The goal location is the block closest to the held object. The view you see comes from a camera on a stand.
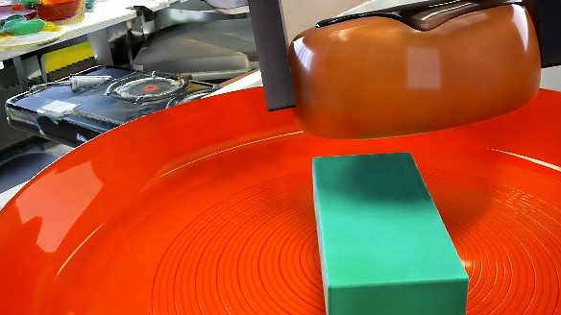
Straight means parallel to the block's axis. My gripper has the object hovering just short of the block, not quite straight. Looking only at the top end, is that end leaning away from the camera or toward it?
Away from the camera.
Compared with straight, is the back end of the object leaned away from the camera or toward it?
Away from the camera
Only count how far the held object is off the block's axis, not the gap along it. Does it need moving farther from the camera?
No.
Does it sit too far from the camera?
Yes.
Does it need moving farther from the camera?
No.
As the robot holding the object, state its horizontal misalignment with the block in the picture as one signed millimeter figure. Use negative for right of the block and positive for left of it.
-9 mm
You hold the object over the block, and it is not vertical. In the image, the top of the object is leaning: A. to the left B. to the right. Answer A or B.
A
